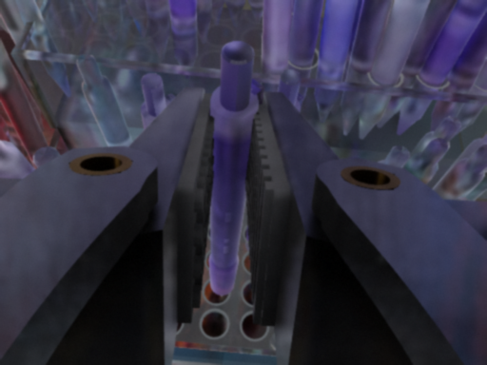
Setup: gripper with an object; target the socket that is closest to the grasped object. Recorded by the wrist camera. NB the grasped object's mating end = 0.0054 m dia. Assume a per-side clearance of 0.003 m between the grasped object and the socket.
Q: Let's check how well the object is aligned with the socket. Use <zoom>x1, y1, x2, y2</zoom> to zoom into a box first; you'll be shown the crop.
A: <zoom>180, 230, 280, 330</zoom>
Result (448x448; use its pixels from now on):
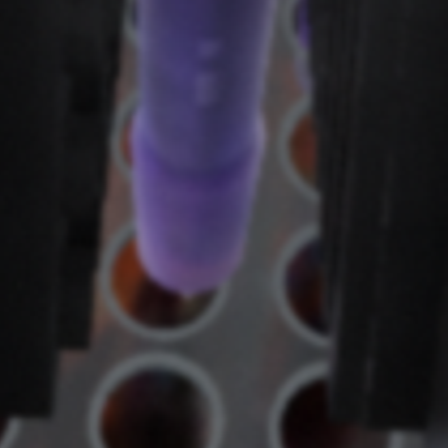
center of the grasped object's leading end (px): [187, 290]
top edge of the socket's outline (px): [167, 219]
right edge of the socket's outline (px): [220, 274]
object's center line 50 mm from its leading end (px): [199, 108]
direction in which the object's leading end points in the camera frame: [-0.06, 0.52, 0.85]
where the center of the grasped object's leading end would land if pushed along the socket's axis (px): [187, 297]
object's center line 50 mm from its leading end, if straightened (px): [196, 130]
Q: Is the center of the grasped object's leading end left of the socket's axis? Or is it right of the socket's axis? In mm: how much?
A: right, 2.3 mm
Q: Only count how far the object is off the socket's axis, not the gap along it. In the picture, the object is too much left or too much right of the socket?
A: Too much right
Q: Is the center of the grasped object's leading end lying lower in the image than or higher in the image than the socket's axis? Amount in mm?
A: lower, 2.5 mm
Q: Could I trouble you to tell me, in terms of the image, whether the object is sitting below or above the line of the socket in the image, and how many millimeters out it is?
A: Below, 2.5 mm
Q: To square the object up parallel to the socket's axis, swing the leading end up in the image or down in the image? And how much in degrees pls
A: up, 2 degrees
